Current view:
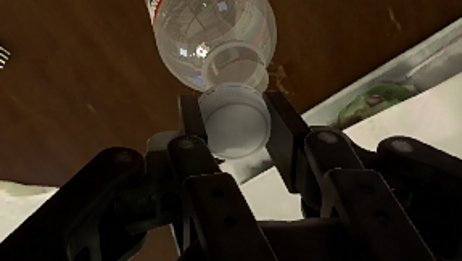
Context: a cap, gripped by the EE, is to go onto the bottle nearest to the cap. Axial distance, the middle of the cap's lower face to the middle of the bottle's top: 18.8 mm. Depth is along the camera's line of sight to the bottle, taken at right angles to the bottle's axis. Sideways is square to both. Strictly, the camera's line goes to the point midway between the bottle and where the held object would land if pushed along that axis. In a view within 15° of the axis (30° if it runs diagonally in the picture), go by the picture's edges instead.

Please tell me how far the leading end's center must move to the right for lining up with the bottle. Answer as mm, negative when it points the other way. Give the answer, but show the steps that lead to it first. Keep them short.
Leading end at (229, 114), bottle at (241, 84)
Gap along the axis ≈ 18.8 mm
Pushed straight on, it lands at (217, 86)
Its miss has a component of 22.0 px to the left
Scale that way ≈ 2.34 px/mm
Offset = 22.0 / 2.34 = 9.4 mm
So: 9.4
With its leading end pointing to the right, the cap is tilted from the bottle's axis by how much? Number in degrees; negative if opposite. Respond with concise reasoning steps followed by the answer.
Leading end at (229, 114)
10 mm back along its center line: (234, 128)
If it were straight, that would be at (236, 131)
The difference has a component of 0.8 px to the left
At about 2.71 px/mm, that's 0.8 / 2.71 = 0.3 mm
Its back end leans asin(0.3 / 10) = 2° that way, so its leading end points to the right
So: 2
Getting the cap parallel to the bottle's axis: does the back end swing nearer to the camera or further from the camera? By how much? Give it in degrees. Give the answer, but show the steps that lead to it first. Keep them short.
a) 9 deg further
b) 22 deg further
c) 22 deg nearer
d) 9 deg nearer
If it were straight, the cap would be seen about 42° from end-on
It's seen about 33° from end-on
Its back end leans 42 - 33 = 9° nearer to the camera, so its leading end points further from the camera
So: a
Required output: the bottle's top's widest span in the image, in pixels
58 px
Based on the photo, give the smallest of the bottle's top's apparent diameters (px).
45 px
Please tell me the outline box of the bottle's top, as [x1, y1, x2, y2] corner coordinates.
[213, 59, 268, 107]
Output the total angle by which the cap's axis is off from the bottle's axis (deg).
9 deg
